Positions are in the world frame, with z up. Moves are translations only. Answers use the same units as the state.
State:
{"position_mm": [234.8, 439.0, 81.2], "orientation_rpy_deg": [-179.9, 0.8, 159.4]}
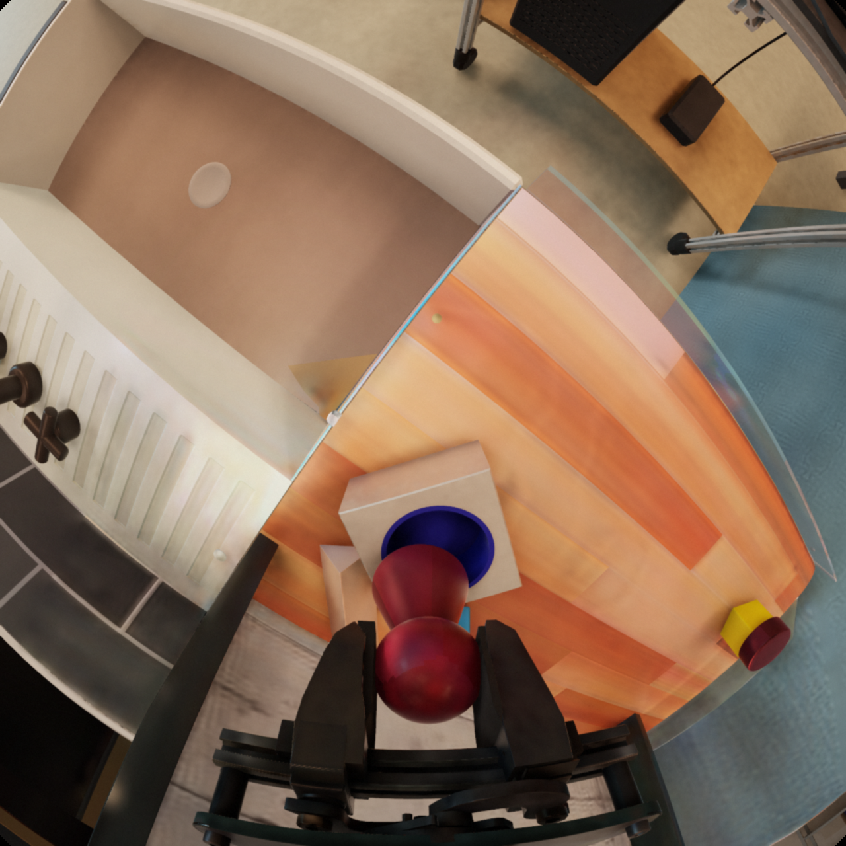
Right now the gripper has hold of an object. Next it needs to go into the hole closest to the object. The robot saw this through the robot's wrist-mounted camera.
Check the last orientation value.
[-179.9, 0.8, 159.4]

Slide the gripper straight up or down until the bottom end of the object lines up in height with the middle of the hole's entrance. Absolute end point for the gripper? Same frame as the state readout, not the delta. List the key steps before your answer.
Now at [234.8, 439.0, 81.2]
Move by [0.0, 0.0, -5.3]
x: 234.8 + 0.0 = 234.8
y: 439.0 + 0.0 = 439.0
z: 81.2 - 5.3 = 75.9
Answer: [234.8, 439.0, 75.9]
